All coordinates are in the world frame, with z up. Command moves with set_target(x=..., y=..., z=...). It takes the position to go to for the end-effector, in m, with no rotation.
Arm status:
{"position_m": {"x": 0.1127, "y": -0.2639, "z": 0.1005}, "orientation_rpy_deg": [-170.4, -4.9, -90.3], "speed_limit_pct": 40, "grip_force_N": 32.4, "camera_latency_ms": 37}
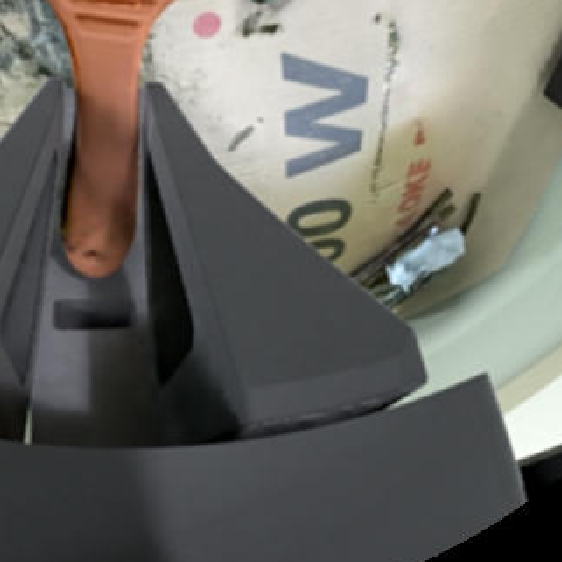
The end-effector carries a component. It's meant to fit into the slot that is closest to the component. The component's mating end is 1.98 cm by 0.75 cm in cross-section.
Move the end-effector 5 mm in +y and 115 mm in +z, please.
set_target(x=0.1127, y=-0.2589, z=0.2155)
